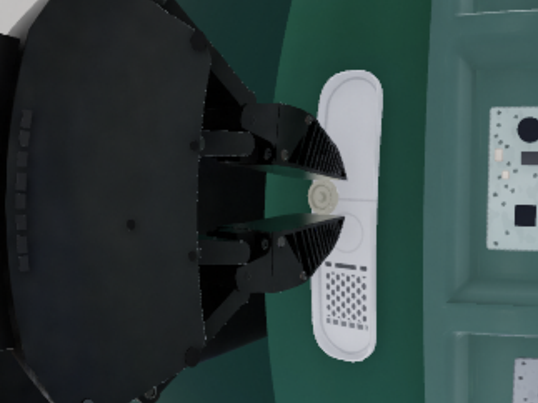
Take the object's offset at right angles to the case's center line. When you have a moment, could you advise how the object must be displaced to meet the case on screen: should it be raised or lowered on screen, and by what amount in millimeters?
Lowered, 10.0 mm
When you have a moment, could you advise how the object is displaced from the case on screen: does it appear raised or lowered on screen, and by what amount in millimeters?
Raised, 10.0 mm
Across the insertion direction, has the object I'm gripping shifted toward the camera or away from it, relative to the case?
It has shifted away from the camera.
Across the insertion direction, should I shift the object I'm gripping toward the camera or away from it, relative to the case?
I should shift it toward the camera.
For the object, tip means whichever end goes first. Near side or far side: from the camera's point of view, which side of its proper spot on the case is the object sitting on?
Far side
